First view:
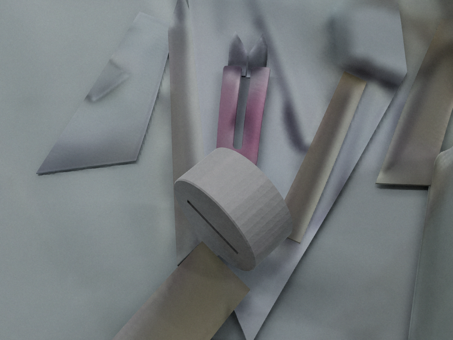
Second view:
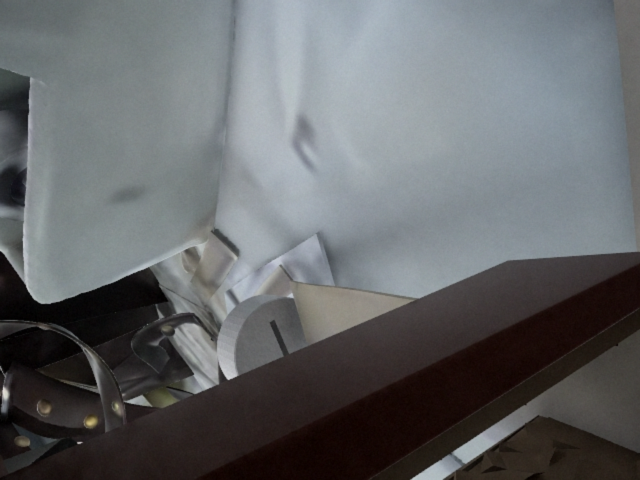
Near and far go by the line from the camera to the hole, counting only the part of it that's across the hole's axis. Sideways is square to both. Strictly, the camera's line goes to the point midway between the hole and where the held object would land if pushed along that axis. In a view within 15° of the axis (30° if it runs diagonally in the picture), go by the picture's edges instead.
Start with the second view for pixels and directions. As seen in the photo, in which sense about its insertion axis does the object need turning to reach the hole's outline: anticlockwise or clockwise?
anticlockwise
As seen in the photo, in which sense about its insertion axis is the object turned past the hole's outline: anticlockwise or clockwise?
clockwise
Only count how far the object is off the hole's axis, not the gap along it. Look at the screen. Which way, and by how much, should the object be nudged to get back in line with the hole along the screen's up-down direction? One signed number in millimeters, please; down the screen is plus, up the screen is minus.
+18.0 mm
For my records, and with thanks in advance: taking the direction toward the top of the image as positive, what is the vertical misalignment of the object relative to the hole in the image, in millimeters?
+18.0 mm
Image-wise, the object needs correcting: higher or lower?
Lower
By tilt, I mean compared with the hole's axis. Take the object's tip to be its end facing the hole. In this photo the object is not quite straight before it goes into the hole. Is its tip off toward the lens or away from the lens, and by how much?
Away from the lens, 16°
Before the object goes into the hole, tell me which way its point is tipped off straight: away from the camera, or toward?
Away
